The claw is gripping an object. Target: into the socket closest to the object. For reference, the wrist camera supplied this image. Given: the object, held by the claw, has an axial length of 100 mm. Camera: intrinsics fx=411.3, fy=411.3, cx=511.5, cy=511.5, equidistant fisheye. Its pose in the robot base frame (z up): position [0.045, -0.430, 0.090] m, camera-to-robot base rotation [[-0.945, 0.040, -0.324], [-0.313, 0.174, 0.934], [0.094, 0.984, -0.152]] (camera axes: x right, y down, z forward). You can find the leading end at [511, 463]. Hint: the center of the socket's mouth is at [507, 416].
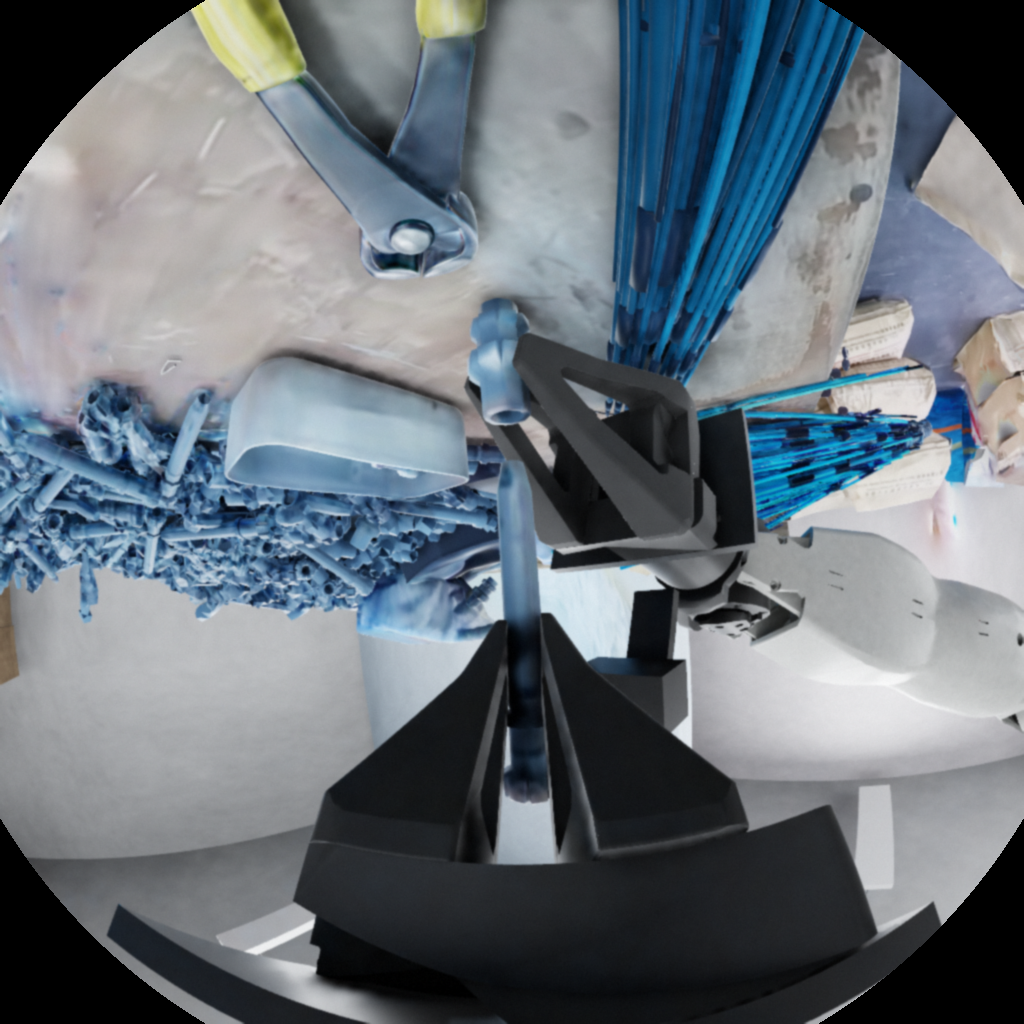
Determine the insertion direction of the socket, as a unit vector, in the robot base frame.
[0.00, 0.00, -1.00]
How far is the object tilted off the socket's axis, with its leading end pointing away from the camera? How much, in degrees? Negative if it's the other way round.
4
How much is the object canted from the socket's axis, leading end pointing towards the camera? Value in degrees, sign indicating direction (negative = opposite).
-4
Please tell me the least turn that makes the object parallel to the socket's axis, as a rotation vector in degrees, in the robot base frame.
[-3, -3, 0]
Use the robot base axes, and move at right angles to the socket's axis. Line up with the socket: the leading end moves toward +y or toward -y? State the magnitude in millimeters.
0 mm
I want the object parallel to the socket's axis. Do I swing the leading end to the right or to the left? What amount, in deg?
left, 1 deg
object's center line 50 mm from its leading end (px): [523, 633]
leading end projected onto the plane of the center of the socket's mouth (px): [507, 416]
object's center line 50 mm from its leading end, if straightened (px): [528, 631]
